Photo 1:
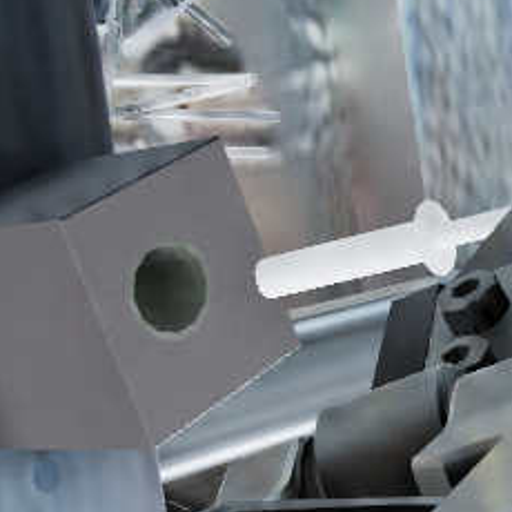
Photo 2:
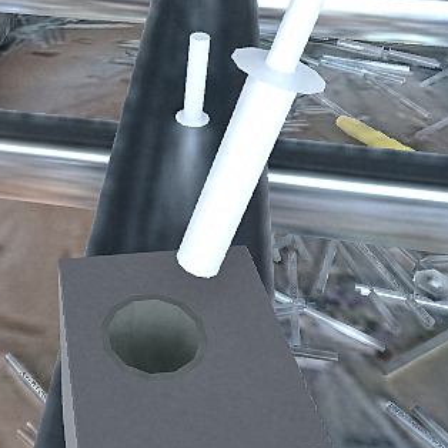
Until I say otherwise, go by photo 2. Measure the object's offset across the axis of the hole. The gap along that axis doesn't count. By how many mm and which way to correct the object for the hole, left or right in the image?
4 mm left
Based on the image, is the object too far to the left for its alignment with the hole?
No
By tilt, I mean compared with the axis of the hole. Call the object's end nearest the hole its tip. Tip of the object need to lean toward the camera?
No
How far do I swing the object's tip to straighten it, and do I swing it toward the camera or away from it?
6°, away from the camera
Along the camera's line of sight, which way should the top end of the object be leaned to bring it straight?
Toward the camera
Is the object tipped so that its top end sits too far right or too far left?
right
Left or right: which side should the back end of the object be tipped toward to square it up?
Left
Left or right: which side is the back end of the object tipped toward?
Right
